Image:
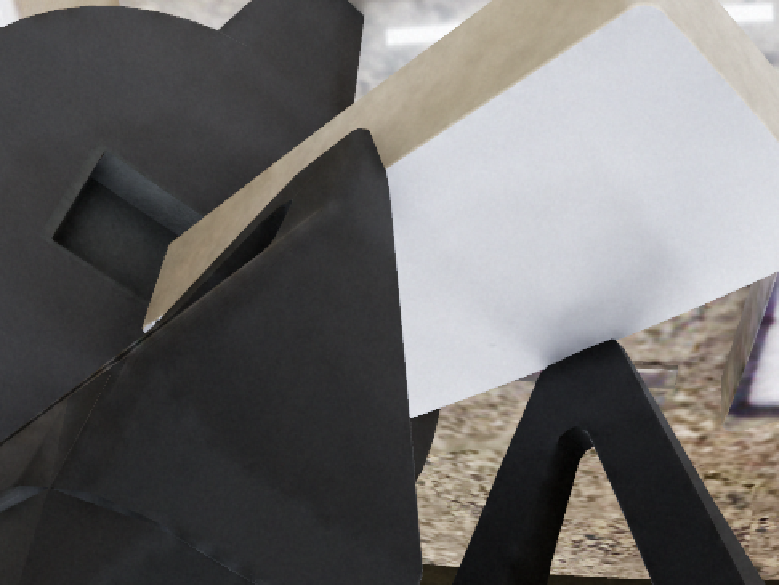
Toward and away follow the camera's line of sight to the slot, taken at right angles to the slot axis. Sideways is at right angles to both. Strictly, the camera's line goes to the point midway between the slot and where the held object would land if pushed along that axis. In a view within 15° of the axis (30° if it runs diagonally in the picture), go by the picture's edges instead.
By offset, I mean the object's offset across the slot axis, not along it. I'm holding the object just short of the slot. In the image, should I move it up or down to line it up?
up
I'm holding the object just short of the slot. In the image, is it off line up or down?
down
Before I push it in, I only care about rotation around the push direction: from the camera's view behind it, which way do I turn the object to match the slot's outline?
Clockwise
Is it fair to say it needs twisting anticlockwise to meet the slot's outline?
No
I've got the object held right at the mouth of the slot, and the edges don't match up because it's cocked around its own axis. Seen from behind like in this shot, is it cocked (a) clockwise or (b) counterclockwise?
b
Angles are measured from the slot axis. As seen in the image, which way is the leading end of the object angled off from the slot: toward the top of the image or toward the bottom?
top
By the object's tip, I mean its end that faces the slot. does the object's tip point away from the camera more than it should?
no
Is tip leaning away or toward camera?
toward
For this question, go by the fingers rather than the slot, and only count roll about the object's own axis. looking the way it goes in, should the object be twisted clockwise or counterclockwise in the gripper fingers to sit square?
clockwise
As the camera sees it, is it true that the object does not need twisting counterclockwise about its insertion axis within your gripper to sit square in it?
Yes
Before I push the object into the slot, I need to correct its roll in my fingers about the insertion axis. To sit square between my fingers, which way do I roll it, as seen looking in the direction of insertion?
Clockwise
